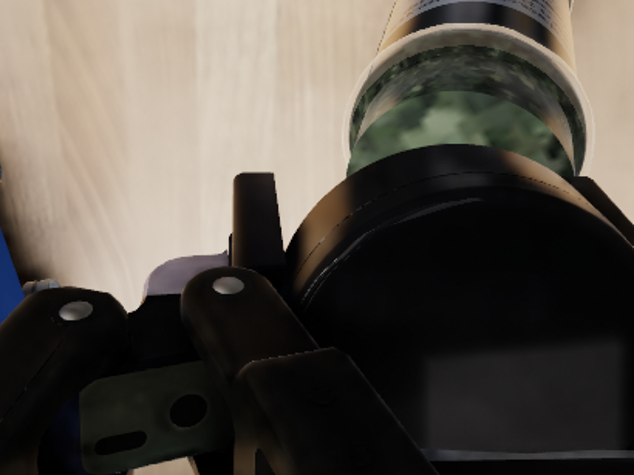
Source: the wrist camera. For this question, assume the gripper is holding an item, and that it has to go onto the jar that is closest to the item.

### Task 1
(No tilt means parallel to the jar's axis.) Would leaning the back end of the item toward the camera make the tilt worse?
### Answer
Yes
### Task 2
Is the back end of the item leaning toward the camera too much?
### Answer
Yes
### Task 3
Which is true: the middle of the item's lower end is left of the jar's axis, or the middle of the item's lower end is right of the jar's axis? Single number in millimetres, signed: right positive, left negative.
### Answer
0.3
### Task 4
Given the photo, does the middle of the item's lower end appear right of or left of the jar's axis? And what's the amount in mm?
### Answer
right, 0.3 mm
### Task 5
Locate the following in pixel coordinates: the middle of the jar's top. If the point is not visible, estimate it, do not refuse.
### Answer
[457, 194]
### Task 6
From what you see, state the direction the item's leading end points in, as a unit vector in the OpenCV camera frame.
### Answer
[0.01, -0.30, 0.95]
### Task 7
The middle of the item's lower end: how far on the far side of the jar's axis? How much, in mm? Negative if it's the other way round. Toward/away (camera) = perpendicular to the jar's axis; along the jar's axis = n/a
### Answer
-4.4
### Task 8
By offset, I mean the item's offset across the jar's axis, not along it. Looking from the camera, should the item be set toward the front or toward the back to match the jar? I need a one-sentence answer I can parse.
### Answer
It should be set toward the back.
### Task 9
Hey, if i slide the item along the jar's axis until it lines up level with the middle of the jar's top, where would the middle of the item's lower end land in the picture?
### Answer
[461, 173]
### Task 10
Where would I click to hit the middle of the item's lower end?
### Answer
[444, 308]
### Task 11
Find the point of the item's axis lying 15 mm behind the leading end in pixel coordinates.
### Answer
[467, 359]
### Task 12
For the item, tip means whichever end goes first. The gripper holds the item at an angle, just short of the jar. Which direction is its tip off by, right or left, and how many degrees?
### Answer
Left, 14 degrees
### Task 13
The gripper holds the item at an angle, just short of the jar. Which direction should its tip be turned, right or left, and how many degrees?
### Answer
Right, 14 degrees
